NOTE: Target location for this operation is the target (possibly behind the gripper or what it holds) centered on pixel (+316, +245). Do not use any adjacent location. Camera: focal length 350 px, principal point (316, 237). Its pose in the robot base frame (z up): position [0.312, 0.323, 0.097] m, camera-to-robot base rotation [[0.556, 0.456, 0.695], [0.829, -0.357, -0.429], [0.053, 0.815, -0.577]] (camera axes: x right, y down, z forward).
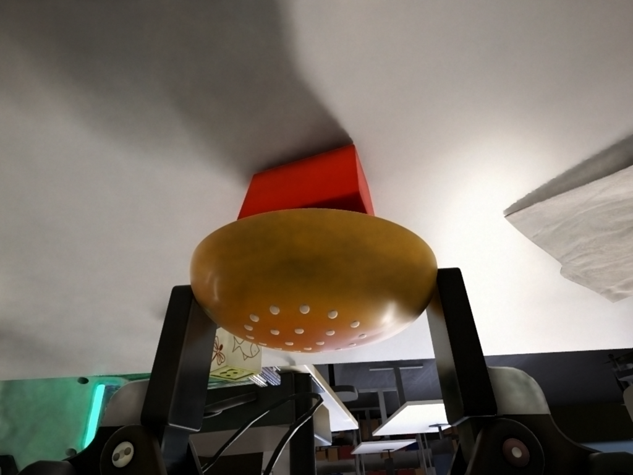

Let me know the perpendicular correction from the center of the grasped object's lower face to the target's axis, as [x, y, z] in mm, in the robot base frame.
[1.3, 1.1, 0.0]
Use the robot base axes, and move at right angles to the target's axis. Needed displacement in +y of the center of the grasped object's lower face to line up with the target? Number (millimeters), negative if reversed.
1.1
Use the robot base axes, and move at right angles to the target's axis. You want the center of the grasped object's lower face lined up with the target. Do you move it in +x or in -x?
+x
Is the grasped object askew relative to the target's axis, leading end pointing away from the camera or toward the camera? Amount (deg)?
Toward, 3°
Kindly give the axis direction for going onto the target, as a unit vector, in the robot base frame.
[0.00, 0.00, -1.00]
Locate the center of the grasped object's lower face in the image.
(313, 279)
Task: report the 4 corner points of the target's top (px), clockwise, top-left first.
(232, 225), (360, 191), (386, 262), (286, 284)
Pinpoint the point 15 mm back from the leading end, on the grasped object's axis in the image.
(313, 326)
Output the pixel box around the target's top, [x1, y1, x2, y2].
[232, 191, 386, 284]
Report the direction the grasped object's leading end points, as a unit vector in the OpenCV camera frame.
[0.00, -0.84, 0.54]
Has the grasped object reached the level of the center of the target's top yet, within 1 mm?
No
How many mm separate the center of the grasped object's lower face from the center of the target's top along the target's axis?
12.9 mm
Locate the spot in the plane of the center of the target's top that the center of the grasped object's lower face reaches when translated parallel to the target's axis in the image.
(312, 245)
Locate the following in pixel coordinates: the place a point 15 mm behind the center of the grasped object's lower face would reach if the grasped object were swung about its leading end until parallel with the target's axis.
(316, 325)
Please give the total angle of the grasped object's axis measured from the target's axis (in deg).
4°
